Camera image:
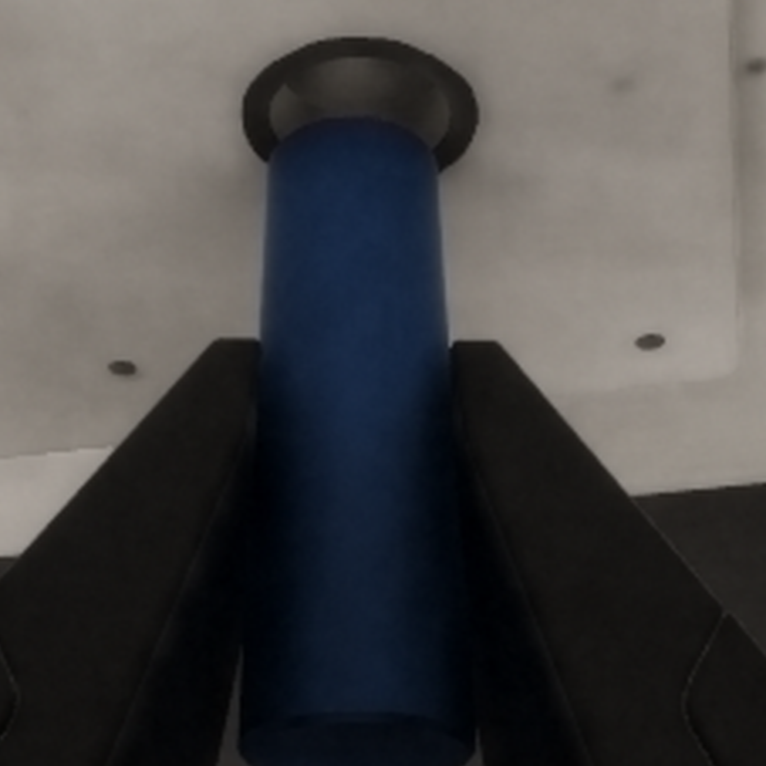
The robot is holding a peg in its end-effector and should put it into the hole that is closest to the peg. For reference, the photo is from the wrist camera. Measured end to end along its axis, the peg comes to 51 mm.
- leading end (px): [352, 168]
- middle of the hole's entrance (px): [359, 120]
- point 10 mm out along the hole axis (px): [358, 207]
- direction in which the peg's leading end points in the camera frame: [-0.01, -0.72, 0.69]
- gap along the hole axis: 1.3 mm
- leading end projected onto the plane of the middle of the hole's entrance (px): [352, 158]
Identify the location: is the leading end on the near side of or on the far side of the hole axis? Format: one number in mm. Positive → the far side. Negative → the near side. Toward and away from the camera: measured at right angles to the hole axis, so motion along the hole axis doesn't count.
5.4
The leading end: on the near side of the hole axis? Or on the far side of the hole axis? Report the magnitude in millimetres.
5.4 mm to the far side
